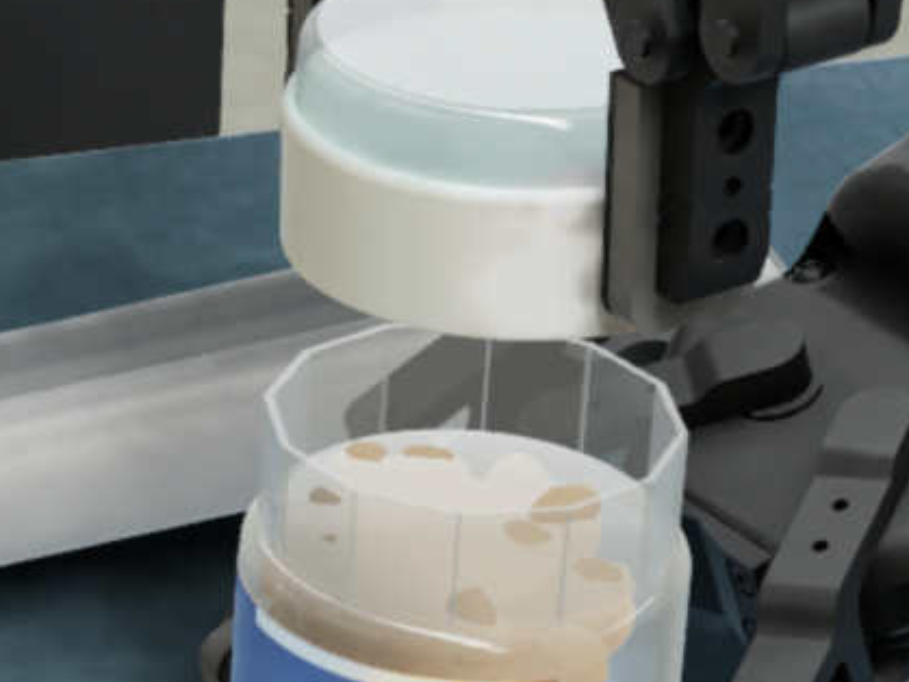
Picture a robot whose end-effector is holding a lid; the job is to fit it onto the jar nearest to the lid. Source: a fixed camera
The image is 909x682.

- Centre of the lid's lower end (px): (518, 239)
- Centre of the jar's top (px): (474, 412)
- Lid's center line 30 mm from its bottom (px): (524, 44)
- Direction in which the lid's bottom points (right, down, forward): [-0.02, 0.90, 0.44]
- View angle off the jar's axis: 63°
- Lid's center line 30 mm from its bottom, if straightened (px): (530, 45)
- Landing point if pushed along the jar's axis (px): (508, 401)
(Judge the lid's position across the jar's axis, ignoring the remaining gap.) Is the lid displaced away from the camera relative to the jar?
Yes
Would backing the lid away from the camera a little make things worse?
Yes
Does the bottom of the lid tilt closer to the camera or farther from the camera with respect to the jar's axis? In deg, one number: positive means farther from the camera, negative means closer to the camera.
-1
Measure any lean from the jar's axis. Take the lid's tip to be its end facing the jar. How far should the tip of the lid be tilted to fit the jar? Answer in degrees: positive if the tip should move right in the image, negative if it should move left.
-2°
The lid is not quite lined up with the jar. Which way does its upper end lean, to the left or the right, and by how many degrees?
To the left, 2°
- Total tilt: 2°
